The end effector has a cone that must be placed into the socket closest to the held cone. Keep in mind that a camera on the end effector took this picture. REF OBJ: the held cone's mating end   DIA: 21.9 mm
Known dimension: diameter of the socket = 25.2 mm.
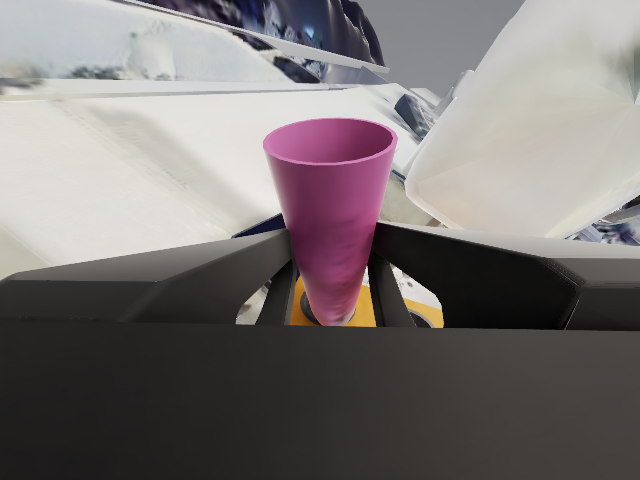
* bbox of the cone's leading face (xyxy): [315, 297, 351, 329]
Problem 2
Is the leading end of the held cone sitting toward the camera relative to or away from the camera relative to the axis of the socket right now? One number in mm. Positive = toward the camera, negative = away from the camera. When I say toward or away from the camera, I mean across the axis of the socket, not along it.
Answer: 8.4
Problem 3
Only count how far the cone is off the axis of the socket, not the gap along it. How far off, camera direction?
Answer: 8.4 mm too close to the camera.
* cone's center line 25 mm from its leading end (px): [332, 279]
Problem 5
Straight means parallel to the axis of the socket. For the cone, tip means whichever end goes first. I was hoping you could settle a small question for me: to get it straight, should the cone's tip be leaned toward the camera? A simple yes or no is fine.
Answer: Yes
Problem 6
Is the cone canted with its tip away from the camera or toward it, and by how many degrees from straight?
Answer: Tip away from the camera, 6°
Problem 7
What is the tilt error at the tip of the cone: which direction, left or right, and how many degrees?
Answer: Right, 7°
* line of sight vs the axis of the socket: 40 deg
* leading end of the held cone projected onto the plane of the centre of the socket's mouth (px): [332, 317]
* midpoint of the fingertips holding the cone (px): [331, 239]
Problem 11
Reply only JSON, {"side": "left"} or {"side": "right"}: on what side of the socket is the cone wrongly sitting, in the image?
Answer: {"side": "right"}
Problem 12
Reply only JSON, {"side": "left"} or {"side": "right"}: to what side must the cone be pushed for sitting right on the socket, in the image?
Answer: {"side": "left"}
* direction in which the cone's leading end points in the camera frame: [0.04, 0.76, 0.65]
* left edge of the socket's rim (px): [304, 298]
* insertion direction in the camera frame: [-0.10, 0.80, 0.59]
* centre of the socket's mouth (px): [328, 303]
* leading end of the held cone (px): [333, 312]
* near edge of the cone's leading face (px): [330, 329]
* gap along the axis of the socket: 3.9 mm
